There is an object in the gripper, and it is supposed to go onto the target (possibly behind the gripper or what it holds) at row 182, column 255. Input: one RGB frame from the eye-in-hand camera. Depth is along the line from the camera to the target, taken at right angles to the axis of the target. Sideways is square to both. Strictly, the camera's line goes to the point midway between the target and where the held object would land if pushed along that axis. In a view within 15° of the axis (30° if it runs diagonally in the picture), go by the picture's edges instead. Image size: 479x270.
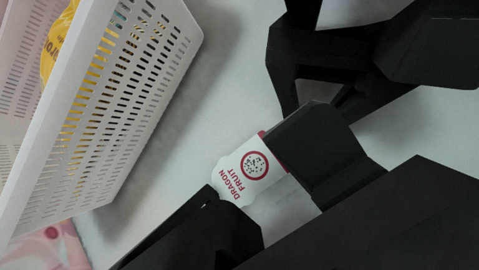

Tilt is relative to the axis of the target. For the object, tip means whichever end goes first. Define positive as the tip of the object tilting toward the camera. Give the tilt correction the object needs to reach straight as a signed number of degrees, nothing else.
4.4
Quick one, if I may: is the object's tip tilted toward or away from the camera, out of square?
Away
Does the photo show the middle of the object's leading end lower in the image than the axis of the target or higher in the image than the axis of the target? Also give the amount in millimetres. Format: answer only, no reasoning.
Higher, 11.0 mm
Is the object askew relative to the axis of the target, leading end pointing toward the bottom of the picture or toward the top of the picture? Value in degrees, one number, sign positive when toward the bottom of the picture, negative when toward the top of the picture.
-5.0
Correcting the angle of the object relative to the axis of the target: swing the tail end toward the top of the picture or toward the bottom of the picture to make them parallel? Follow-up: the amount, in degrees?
Up, 5.0°
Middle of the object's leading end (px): (246, 171)
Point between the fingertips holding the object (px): (240, 164)
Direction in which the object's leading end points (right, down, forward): [0.34, 0.07, 0.94]
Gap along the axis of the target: 20.2 mm
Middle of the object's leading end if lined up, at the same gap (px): (247, 186)
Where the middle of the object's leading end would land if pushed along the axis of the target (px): (254, 169)
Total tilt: 6.6°
